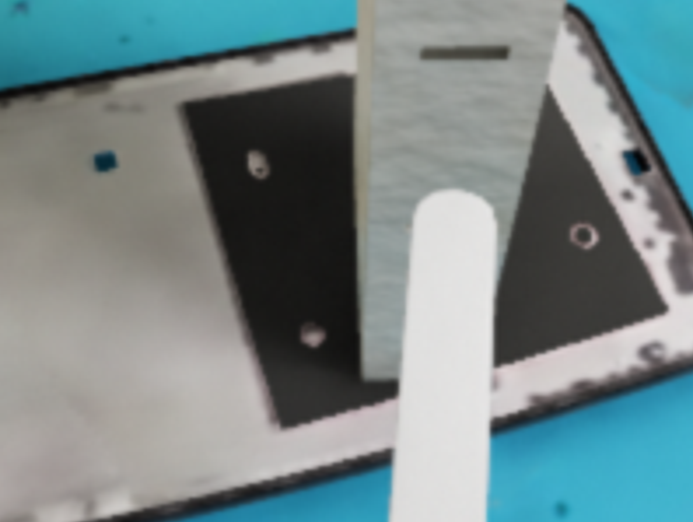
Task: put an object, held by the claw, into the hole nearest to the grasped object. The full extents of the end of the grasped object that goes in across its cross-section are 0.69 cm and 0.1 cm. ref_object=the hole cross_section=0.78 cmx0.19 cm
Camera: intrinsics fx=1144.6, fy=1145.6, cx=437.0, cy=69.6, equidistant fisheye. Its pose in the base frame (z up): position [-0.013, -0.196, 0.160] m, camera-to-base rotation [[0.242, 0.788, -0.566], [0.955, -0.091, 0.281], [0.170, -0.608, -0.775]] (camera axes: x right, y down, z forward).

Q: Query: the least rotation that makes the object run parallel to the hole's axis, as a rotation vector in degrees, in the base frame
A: [-1, -3, 6]
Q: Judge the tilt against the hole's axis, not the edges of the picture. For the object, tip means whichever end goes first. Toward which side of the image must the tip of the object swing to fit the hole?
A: Left
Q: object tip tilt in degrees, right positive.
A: 7
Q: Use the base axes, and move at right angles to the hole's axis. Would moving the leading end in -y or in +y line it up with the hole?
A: +y
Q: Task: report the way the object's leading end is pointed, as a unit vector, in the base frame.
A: [-0.96, 0.29, 0.05]
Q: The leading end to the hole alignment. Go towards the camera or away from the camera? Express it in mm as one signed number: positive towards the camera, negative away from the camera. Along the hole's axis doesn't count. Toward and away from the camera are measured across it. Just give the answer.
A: 2
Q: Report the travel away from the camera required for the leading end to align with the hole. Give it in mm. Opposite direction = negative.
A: -2
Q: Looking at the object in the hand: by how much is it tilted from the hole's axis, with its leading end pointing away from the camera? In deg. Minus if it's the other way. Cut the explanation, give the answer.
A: -1
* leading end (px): (455, 192)
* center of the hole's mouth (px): (465, 53)
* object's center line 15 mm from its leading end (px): (446, 363)
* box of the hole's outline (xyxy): [419, 46, 510, 60]
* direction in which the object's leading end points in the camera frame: [0.05, -0.81, 0.58]
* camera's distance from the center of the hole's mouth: 10.0 cm
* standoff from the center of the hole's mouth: 13 mm
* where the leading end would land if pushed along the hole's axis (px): (445, 66)
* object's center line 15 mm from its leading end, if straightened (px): (470, 361)
